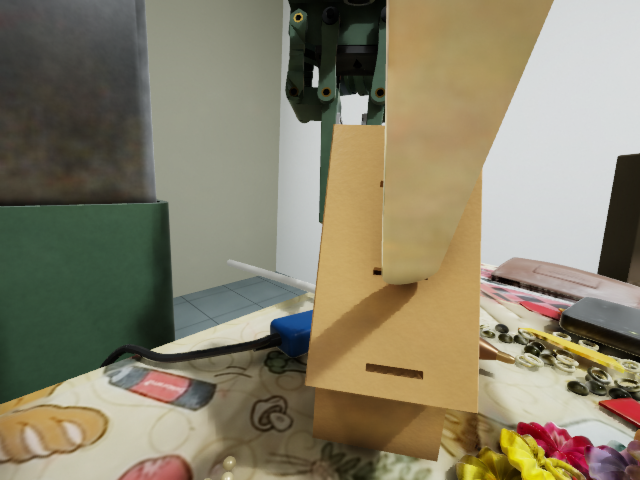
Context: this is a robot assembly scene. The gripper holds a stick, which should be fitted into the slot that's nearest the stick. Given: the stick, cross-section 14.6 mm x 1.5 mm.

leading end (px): x=407, y=281
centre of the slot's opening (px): x=400, y=273
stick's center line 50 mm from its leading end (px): x=436, y=148
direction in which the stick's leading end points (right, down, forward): [0.18, 0.49, 0.86]
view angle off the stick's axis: 22 degrees
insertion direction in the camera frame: [0.13, 0.18, 0.97]

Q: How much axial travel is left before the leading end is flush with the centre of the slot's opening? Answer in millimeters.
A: Can't tell exactly from nearly end-on: probably 0 to 4 mm. A side view would settle it.
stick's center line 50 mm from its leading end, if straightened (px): x=474, y=263
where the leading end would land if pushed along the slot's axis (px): x=407, y=281

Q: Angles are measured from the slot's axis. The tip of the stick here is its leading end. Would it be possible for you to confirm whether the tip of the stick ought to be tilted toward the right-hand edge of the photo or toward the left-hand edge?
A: It ought to be tilted toward the left-hand edge.

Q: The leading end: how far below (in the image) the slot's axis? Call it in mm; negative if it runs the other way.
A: 2

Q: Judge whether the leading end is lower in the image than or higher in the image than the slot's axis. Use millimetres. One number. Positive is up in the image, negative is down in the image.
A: -2

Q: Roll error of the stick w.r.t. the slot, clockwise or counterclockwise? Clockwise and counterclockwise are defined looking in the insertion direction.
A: counterclockwise

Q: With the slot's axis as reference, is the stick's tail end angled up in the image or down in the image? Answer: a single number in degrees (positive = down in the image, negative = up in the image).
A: -19

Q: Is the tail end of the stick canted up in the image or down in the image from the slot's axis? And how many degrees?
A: up, 19 degrees

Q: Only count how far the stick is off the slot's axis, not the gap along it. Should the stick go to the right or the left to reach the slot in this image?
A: The left

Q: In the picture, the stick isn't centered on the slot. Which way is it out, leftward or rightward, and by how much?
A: Rightward, 2 mm
